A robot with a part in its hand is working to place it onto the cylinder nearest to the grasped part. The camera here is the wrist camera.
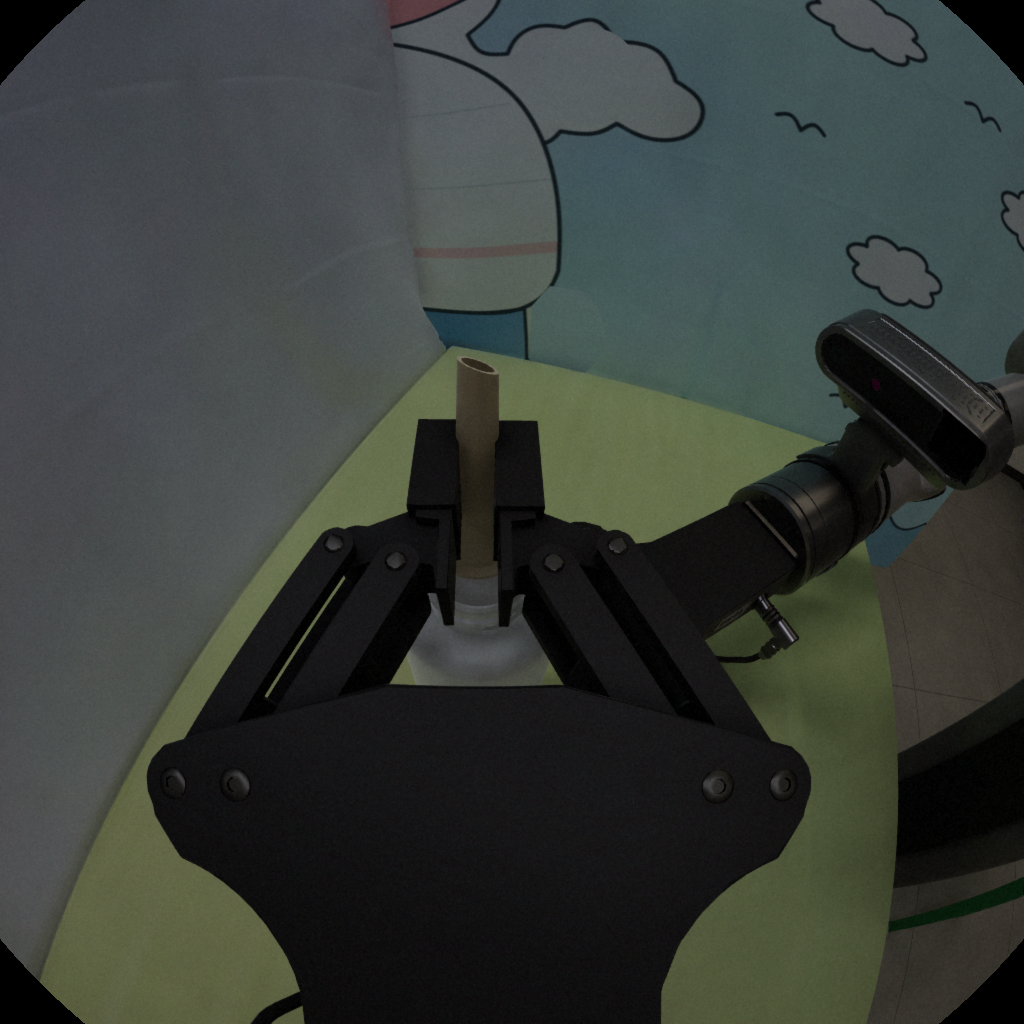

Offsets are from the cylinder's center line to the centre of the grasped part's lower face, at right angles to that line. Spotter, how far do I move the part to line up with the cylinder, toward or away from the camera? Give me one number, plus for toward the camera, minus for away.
+6.5 mm
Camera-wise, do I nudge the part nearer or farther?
nearer
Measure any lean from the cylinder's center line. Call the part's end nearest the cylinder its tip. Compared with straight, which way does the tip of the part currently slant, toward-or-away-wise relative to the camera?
Away from the camera
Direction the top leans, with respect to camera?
Toward the camera.
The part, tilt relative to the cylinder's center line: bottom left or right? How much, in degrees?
0°
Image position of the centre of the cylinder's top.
(478, 565)
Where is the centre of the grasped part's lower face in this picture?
(477, 539)
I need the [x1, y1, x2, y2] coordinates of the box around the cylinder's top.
[425, 524, 531, 610]
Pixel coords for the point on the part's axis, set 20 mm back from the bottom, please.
(477, 479)
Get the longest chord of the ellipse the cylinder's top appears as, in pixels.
106
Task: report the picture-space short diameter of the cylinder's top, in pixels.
85
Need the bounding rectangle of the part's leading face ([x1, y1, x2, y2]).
[430, 503, 524, 579]
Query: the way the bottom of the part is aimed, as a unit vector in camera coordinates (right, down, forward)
[-0.06, 0.63, 0.78]
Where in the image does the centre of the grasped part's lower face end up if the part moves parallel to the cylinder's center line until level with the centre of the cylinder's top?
(477, 542)
